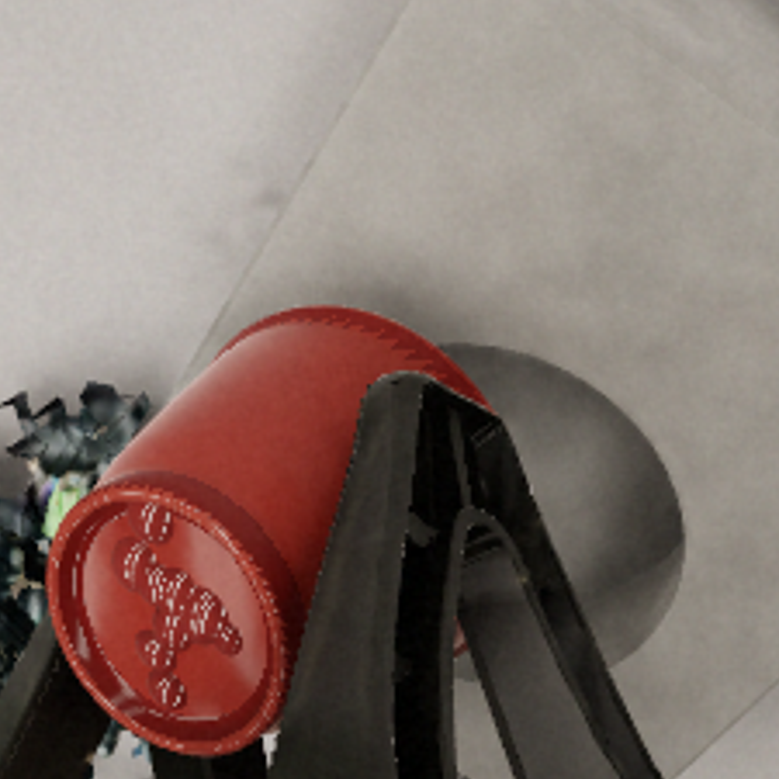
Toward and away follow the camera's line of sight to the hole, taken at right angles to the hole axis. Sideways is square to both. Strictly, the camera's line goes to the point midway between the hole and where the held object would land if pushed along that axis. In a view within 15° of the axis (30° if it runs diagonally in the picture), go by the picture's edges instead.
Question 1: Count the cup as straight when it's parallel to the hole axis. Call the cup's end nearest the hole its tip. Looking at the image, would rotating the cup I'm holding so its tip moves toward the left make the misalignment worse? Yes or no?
No
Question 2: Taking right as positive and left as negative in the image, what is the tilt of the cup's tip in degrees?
12°
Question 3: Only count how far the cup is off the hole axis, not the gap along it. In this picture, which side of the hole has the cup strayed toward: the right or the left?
It has strayed toward the left.
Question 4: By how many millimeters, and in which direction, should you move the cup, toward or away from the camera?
2.9 mm away from the camera
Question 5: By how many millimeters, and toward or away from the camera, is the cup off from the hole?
2.9 mm toward the camera.
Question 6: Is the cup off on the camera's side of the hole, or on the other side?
the camera's side
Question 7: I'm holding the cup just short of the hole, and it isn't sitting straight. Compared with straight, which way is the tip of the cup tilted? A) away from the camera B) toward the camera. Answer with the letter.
A
